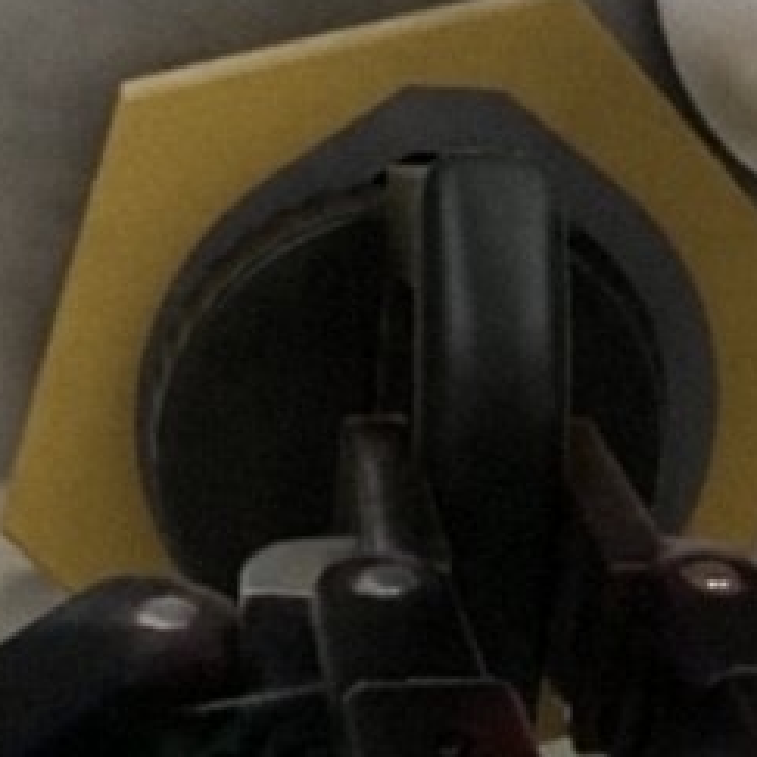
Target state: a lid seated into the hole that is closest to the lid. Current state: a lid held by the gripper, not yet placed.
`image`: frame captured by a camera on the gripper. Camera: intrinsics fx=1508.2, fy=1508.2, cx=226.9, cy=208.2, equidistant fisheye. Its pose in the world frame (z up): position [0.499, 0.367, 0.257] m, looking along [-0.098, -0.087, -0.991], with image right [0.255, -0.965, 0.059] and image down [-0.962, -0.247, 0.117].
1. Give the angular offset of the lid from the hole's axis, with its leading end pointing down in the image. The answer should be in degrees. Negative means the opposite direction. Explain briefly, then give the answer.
Leading end at (391, 419)
50 mm back along its center line: (459, 536)
If it were straight, that would be at (464, 532)
The difference has a component of 4.1 px down in the image
At about 8.44 px/mm, that's 4.1 / 8.44 = 0.5 mm
Its back end leans asin(0.5 / 50) = 1° that way, so its leading end points up in the image
So: -1

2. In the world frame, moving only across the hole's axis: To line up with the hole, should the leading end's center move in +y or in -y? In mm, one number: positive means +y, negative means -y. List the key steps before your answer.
Move right ≈ 6.8 mm, along [0.26, -0.97, 0.00]
Move down in the image ≈ 1.0 mm, along [-0.97, -0.26, 0.00]
y: 6.8 × -0.97 + 1.0 × -0.26 = -6.9 mm
So: -6.9

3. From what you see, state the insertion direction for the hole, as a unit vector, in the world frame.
[0.00, 0.00, -1.00]

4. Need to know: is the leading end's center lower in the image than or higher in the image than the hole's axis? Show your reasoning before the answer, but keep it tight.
Leading end at (391, 419), hole at (436, 423)
Gap along the axis ≈ 0.9 mm
Pushed straight in, it lands at (390, 418)
Its miss has a component of 6.7 px up in the image
Scale that way ≈ 6.7 px/mm
Offset = 6.7 / 6.7 = 1.0 mm
So: higher

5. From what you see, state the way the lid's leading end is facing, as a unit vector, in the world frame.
[0.01, -0.01, -1.00]
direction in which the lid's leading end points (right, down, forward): [-0.05, -0.13, 0.99]
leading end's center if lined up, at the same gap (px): (437, 425)
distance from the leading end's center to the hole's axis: 6.9 mm
